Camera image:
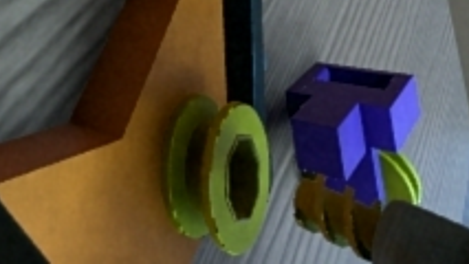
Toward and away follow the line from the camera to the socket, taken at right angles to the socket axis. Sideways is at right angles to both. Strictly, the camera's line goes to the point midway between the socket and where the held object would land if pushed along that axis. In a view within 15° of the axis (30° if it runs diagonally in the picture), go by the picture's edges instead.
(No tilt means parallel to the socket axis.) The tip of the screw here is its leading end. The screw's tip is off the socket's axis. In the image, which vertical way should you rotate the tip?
Down
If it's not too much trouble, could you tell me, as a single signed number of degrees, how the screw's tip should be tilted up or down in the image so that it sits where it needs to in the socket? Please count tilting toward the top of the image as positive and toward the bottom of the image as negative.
-10°
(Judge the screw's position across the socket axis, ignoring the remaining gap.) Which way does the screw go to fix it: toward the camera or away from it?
Away from the camera, 4.2 mm.
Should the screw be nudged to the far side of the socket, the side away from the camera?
Yes
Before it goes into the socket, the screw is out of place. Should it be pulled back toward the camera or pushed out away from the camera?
Pushed out
